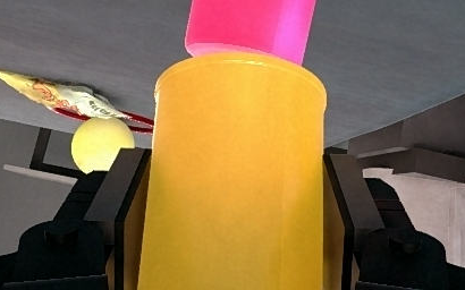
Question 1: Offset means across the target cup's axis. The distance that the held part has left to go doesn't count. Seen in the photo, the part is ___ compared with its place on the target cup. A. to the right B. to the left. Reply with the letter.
A
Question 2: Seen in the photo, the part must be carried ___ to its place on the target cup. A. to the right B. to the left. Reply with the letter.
B
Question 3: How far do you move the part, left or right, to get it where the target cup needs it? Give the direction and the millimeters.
1 mm left
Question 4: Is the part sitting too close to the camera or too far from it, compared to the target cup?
Too close
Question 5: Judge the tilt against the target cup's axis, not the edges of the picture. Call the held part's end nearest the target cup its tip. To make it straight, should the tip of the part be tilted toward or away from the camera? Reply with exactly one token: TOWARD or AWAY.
TOWARD
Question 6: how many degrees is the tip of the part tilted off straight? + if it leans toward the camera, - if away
-18°
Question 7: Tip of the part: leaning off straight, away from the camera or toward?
Away
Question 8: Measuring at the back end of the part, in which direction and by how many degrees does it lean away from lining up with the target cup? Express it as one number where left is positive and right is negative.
-7°
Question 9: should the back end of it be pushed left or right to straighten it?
left
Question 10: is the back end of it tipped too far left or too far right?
right
